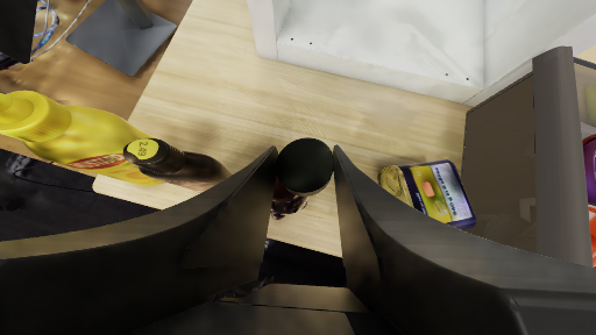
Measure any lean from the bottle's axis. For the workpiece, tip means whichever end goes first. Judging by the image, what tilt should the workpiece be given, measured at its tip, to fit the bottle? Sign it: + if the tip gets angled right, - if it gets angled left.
-8°
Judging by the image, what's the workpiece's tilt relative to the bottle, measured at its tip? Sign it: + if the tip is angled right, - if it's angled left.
8°
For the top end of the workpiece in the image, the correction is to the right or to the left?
right
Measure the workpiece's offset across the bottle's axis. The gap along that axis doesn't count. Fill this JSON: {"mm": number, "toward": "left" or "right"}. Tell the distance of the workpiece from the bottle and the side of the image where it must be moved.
{"mm": 18.0, "toward": "left"}
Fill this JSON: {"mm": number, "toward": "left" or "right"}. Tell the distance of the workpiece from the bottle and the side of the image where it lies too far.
{"mm": 18.0, "toward": "right"}
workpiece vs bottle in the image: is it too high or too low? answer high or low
high
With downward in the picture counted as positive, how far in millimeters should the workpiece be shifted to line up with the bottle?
+4.4 mm
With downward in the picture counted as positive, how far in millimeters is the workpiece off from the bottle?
-4.4 mm
